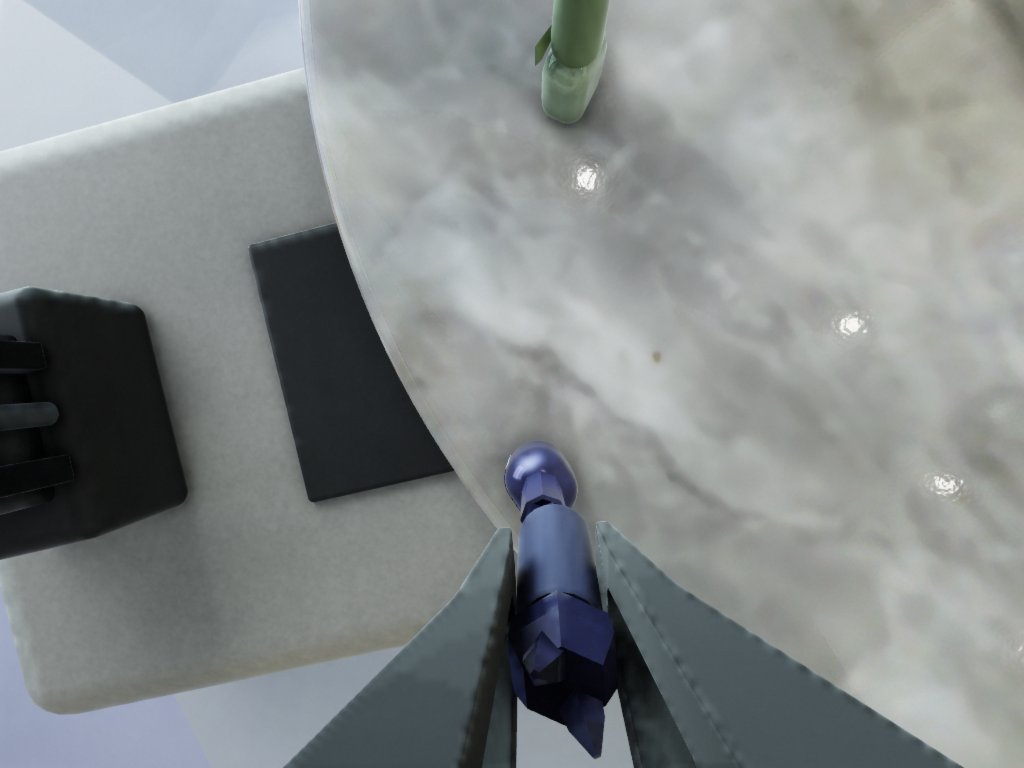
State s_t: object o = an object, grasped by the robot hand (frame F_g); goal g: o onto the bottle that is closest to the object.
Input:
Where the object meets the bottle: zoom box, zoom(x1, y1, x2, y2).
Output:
zoom(430, 450, 660, 680)
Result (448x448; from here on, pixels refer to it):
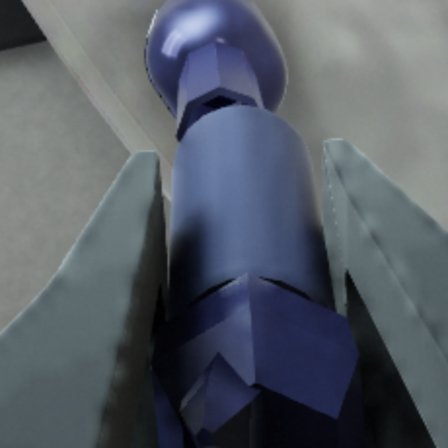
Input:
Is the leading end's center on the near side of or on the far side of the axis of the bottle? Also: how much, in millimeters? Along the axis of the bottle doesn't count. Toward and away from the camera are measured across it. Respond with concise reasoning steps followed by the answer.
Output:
Leading end at (242, 170), bottle at (222, 133)
Gap along the axis ≈ 20.8 mm
Pushed straight on, it lands at (237, 128)
Its miss has a component of 4.0 px to the near side
Scale that way ≈ 5.83 px/mm
Offset = 4.0 / 5.83 = 0.7 mm
Answer: Near side, 0.7 mm
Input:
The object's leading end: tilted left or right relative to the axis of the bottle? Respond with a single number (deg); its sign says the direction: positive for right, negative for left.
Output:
1
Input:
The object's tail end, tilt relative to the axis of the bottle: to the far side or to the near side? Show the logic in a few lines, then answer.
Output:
Leading end at (242, 170)
50 mm back along its center line: (259, 420)
If it were straight, that would be at (263, 352)
The difference has a component of 70.8 px to the far side
At about 10.4 px/mm, that's 70.8 / 10.4 = 6.8 mm
Its tail end leans asin(6.8 / 50) = 8° that way, so its leading end points to the near side
Answer: Far side
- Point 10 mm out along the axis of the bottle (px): (223, 152)
